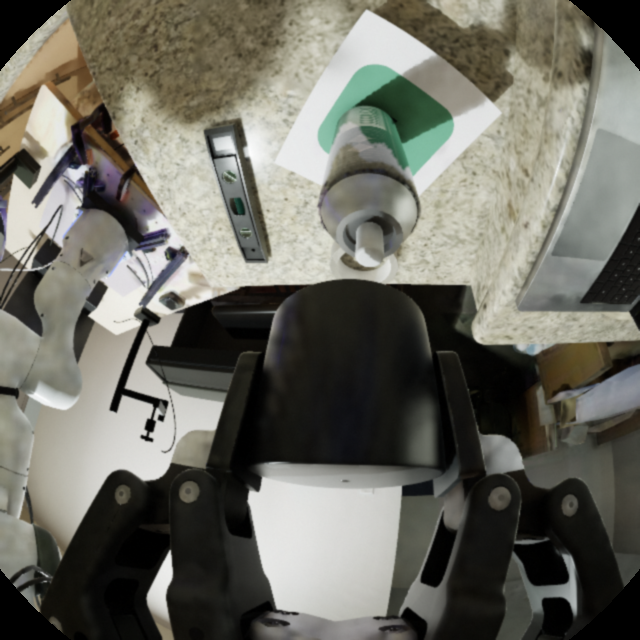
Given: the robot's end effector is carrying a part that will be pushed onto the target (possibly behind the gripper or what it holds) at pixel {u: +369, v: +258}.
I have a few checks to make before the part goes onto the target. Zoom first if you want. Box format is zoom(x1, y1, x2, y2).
zoom(230, 230, 520, 520)
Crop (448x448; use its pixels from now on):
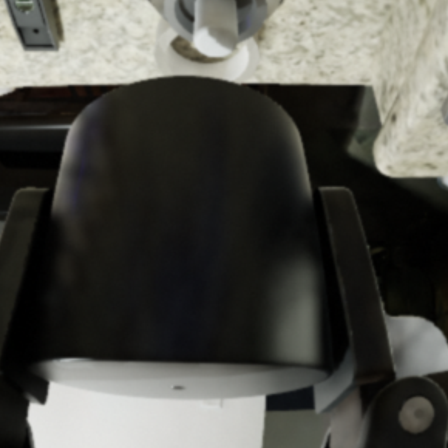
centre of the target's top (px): (216,43)
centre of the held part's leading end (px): (183,163)
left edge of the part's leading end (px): (68,162)
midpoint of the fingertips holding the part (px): (182,208)
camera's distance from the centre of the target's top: 11.6 cm
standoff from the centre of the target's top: 37 mm
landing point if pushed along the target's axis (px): (190,44)
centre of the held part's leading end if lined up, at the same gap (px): (214,163)
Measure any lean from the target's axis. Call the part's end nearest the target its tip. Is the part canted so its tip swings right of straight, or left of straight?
Left
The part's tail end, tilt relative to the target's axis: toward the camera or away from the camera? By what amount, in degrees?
toward, 6°
